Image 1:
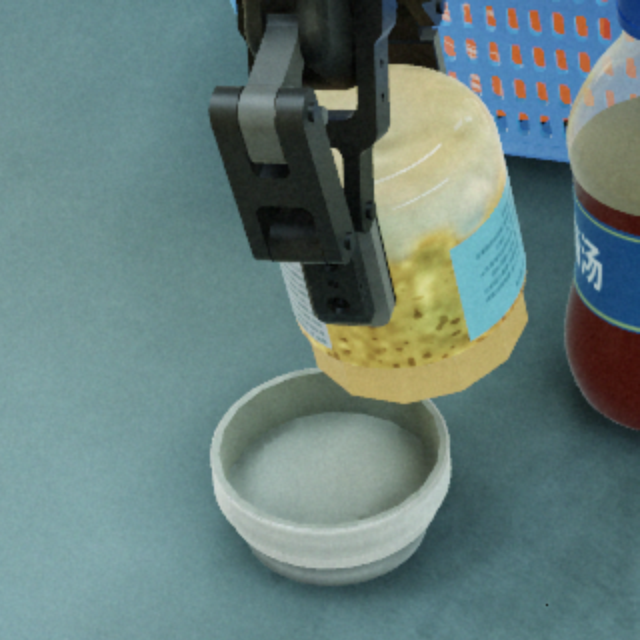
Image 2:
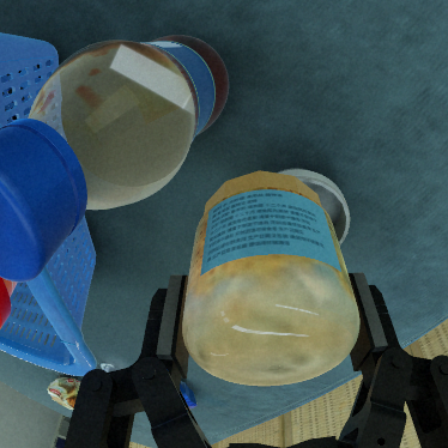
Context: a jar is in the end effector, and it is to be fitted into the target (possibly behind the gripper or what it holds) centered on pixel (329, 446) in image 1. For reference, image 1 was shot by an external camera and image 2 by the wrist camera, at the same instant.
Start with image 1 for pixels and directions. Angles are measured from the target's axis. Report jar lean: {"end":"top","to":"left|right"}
{"end":"top","to":"left"}
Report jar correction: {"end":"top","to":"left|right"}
{"end":"top","to":"right"}
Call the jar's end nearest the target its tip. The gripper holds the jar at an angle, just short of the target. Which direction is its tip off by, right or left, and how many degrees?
Right, 8 degrees
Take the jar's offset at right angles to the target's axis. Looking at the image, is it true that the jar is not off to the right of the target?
No
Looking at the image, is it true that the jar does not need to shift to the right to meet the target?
Yes
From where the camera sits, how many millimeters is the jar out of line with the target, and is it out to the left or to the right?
28.1 mm, to the right
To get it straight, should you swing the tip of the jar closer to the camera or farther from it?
closer
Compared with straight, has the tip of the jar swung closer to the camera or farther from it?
farther
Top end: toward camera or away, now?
toward
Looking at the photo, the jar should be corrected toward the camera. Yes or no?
Yes
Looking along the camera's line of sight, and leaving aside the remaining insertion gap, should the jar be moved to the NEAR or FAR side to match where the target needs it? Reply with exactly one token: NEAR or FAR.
NEAR
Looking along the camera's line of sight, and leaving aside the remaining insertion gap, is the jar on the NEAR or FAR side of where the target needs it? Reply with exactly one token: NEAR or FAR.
FAR
